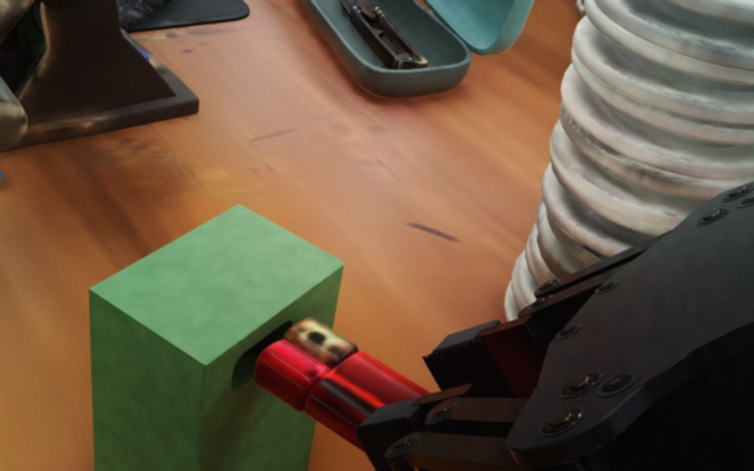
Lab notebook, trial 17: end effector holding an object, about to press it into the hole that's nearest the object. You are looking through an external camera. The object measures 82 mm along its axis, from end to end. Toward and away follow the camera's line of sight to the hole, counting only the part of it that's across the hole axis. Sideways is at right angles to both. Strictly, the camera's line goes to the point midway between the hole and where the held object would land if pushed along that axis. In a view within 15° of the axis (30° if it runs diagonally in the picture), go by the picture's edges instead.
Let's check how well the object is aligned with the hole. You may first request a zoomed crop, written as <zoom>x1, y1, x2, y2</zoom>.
<zoom>160, 190, 420, 450</zoom>
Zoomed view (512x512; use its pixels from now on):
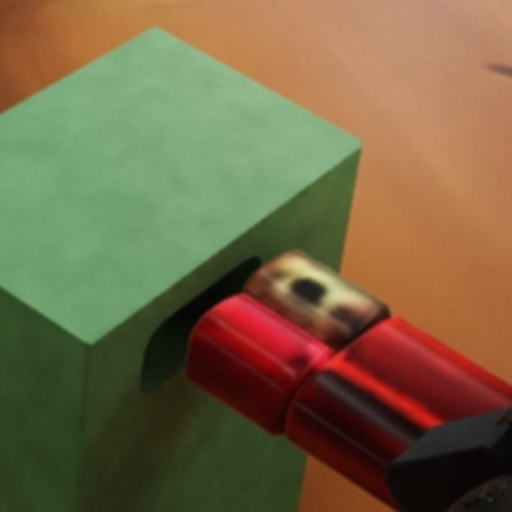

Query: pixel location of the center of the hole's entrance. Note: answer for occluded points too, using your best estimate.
(202, 322)

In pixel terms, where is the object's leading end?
(235, 305)

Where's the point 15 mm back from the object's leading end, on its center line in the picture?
(333, 367)

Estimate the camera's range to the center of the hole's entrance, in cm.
21.6 cm

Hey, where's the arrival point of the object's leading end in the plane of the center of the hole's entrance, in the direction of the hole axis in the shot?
(221, 297)

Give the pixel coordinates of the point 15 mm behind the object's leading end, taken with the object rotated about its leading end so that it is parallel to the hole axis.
(334, 367)

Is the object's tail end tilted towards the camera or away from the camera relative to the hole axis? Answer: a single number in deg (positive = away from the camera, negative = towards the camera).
-1

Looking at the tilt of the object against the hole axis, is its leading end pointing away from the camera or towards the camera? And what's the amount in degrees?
1 degree away

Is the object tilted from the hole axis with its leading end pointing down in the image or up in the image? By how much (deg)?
0 degrees

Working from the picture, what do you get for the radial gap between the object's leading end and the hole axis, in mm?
4
